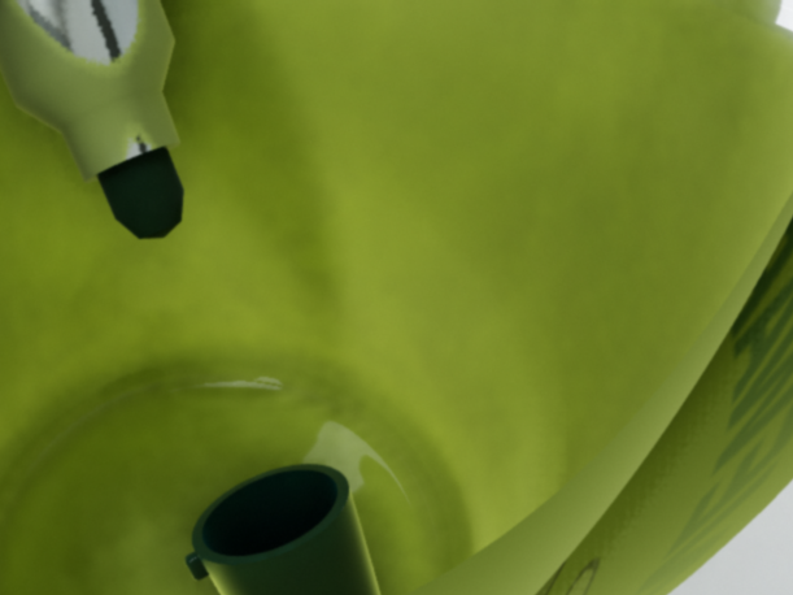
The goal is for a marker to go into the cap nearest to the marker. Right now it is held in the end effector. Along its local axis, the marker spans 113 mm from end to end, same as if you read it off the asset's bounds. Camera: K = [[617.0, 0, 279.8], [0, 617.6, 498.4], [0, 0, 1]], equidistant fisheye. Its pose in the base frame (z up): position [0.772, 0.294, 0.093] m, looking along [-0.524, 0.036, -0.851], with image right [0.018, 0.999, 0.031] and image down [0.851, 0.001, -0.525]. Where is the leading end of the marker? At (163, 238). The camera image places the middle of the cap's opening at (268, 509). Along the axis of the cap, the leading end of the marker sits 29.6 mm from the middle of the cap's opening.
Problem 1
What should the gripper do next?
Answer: It's lined up and straight, so push it straight in.

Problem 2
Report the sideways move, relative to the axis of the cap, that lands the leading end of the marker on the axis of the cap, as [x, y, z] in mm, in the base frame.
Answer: [-1.2, -1.1, -1.1]

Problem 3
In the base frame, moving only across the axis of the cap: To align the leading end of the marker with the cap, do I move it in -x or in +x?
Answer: -x

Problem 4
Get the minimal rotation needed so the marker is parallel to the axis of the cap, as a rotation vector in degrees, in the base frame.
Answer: [0, 0, 0]
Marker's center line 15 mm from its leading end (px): (100, 85)
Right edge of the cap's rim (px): (334, 481)
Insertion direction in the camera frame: [0.34, 0.81, 0.48]
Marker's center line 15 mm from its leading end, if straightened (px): (100, 85)
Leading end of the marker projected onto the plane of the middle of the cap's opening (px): (279, 514)
